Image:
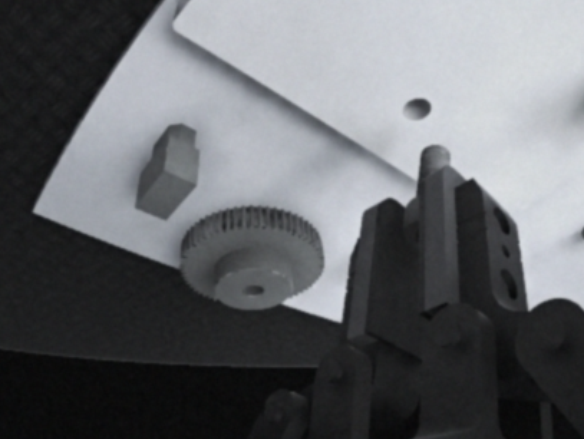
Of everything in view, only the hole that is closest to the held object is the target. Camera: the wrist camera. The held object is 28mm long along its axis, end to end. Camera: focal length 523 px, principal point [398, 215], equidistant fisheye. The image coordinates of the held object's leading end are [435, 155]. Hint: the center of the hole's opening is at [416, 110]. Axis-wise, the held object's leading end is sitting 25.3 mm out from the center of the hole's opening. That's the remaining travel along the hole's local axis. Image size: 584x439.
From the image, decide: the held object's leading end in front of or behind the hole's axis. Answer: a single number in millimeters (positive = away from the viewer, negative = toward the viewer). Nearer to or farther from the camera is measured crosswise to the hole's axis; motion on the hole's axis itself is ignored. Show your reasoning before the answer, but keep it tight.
Leading end at [435, 155], hole at [416, 110]
Gap along the axis ≈ 25.3 mm
Pushed straight in, it lands at [415, 96]
Its miss has a component of 13.3 px toward the viewer
Scale that way ≈ 2.42 px/mm
Offset = 13.3 / 2.42 = 5.5 mm
Answer: -5.5
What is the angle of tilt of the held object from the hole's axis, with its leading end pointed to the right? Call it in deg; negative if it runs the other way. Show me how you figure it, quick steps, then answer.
Leading end at [435, 155]
10 mm back along its center line: [433, 181]
If it were straight, that would be at [445, 182]
The difference has a component of 10.7 px to the left
At about 3.9 px/mm, that's 10.7 / 3.9 = 2.7 mm
Its tail end leans asin(2.7 / 10) = 16° that way, so its leading end points to the right
Answer: 16
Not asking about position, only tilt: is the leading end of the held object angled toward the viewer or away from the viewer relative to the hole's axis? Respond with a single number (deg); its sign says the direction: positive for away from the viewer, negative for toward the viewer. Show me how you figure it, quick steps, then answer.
Leading end at [435, 155]
10 mm back along its center line: [433, 181]
If it were straight, that would be at [445, 182]
The difference has a component of 3.2 px toward the viewer
At about 2.45 px/mm, that's 3.2 / 2.45 = 1.3 mm
Its tail end leans asin(1.3 / 10) = 7° that way, so its leading end points away from the viewer
Answer: 7
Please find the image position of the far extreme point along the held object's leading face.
[438, 165]
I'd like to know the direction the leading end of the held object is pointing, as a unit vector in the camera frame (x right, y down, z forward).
[0.11, -0.76, 0.64]
